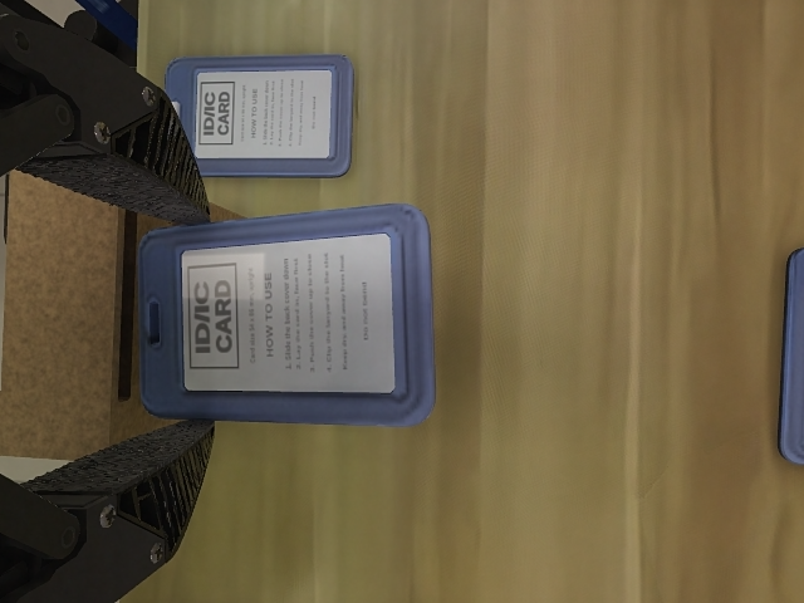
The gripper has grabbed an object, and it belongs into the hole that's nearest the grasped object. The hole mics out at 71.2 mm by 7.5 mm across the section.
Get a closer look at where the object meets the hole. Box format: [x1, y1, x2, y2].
[60, 70, 550, 560]
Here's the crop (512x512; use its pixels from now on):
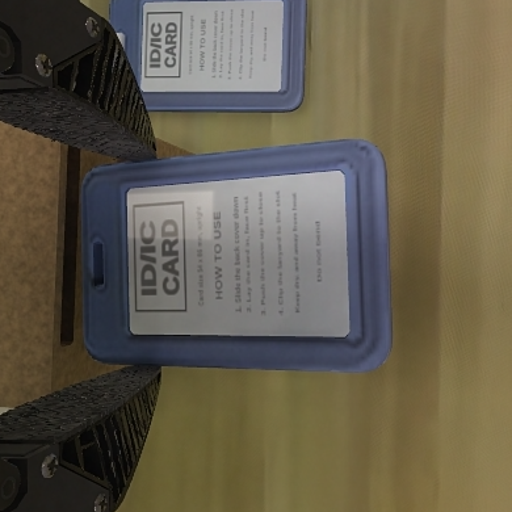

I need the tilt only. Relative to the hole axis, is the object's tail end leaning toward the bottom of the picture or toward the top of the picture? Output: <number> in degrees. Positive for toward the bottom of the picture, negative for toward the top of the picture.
-3.7

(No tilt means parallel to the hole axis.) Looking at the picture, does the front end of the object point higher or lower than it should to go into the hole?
lower

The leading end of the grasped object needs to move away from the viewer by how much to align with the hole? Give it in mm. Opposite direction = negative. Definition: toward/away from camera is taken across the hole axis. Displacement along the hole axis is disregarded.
-0.4

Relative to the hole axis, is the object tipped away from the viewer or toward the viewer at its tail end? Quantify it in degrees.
Toward, 12.3°

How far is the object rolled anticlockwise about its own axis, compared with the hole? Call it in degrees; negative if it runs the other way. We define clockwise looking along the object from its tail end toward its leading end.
-0.3
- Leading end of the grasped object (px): [85, 264]
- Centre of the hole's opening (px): [70, 244]
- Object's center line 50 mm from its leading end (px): [208, 260]
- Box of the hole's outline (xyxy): [59, 142, 80, 347]
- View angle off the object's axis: 45.9°
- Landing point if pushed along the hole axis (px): [70, 264]
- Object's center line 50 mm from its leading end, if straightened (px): [223, 270]
